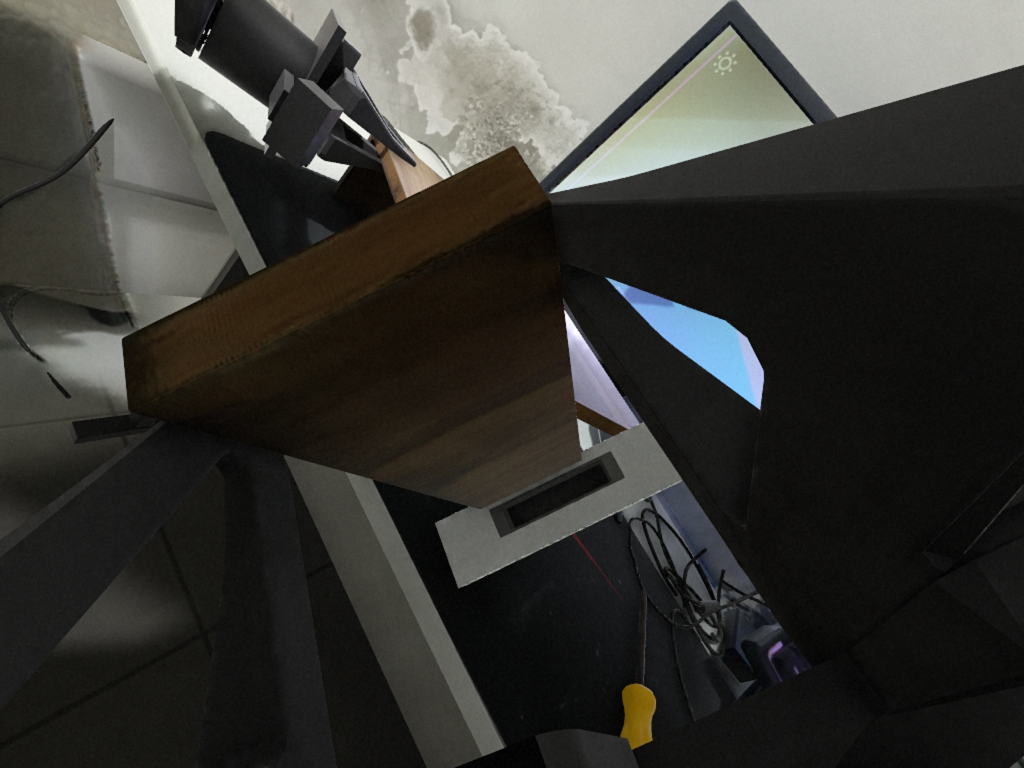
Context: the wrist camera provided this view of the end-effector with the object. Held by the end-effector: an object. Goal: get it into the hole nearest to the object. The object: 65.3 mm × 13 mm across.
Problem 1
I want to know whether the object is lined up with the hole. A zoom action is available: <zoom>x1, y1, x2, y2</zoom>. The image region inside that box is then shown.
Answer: <zoom>320, 330, 650, 660</zoom>
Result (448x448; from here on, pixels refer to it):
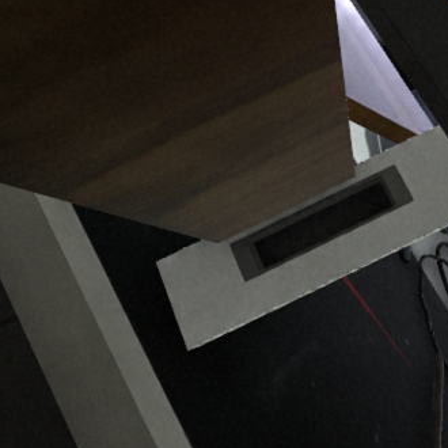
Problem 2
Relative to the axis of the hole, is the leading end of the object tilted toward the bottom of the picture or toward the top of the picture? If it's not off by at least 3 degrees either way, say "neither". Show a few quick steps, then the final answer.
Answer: Leading end at [280, 196]
50 mm back along its center line: [260, 176]
If it were straight, that would be at [260, 178]
The difference has a component of 1.5 px toward the top of the picture
At about 2.87 px/mm, that's 1.5 / 2.87 = 0.5 mm
Its back end leans asin(0.5 / 50) = 1° that way, so its leading end points toward the bottom of the picture
Answer: neither
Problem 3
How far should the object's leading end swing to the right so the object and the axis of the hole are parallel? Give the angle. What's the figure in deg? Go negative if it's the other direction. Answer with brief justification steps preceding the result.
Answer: Leading end at [280, 196]
50 mm back along its center line: [260, 176]
If it were straight, that would be at [260, 178]
The difference has a component of 0.2 px to the left
At about 2.82 px/mm, that's 0.2 / 2.82 = 0.1 mm
Its back end leans asin(0.1 / 50) = 0° that way
Answer: 0
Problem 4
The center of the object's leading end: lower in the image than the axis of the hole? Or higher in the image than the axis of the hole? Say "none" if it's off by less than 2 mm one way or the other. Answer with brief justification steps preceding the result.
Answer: Leading end at [280, 196], hole at [320, 222]
Gap along the axis ≈ 13.5 mm
Pushed straight in, it lands at [284, 200]
Its miss has a component of 23.0 px toward the top of the picture
Scale that way ≈ 2.3 px/mm
Offset = 23.0 / 2.3 = 10.0 mm
Answer: higher
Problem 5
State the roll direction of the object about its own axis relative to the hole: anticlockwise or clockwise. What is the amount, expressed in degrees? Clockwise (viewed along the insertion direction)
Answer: 0 degrees
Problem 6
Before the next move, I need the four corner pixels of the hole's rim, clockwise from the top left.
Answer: [245, 240], [381, 174], [397, 204], [258, 271]
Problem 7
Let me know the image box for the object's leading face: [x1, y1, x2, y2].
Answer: [206, 149, 356, 244]
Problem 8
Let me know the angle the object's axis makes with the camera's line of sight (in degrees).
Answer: 11
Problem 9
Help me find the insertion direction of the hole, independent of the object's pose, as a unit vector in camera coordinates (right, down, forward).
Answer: [0.17, 0.32, 0.93]
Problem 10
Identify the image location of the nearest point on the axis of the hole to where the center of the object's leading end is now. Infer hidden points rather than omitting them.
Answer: [318, 219]
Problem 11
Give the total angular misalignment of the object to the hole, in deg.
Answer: 1
